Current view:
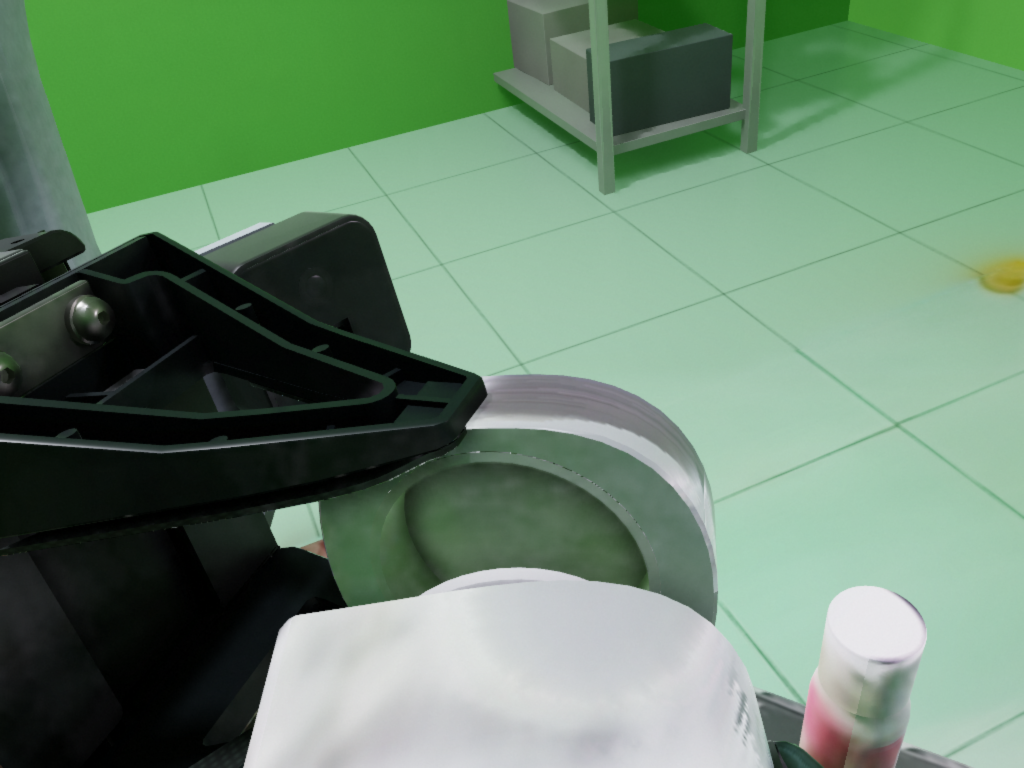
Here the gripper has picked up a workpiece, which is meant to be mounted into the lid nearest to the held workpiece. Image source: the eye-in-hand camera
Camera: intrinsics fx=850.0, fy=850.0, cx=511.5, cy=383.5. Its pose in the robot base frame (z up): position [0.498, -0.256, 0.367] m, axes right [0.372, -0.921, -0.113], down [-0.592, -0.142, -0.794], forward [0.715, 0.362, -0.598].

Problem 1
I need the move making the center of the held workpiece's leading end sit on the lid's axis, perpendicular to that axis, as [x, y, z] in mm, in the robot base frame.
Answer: [0.0, 3.5, 4.4]
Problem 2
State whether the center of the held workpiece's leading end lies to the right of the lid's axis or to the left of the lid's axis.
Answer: right
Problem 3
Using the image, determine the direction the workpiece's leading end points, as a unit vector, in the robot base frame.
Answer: [0.92, 0.38, -0.12]
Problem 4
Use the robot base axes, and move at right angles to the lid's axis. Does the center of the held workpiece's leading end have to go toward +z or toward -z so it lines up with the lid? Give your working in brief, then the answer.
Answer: Move to the right ≈ -4.5 mm, along [0.13, -0.95, -0.28]
Move away from the viewer ≈ -3.3 mm, along [-0.19, 0.25, -0.95]
z: -4.5 × -0.28 + -3.3 × -0.95 = 4.4 mm
So: +z
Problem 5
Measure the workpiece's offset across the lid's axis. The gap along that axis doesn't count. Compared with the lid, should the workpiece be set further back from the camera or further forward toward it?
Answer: Further forward
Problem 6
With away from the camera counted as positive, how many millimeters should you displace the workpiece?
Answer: -3.3 mm
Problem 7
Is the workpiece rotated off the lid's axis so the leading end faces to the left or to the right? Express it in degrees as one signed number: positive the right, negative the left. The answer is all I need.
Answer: -12
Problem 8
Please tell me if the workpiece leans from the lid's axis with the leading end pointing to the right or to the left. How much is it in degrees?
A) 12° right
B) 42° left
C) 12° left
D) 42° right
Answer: C
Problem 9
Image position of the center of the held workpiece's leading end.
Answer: (517, 673)
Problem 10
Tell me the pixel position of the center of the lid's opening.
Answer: (510, 577)
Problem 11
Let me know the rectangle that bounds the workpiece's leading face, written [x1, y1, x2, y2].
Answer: [377, 568, 658, 762]
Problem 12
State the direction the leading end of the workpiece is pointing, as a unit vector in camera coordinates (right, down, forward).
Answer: [0.00, -0.50, 0.86]
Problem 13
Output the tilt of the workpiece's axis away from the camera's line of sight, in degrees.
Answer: 49°
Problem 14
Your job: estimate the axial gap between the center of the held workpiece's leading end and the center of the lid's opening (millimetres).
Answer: 12.6 mm
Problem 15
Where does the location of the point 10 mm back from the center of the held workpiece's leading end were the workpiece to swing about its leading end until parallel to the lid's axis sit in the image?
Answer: (500, 739)
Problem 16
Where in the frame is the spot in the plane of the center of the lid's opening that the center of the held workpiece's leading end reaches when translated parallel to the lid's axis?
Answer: (536, 603)
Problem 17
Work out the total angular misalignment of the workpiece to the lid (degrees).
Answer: 12°
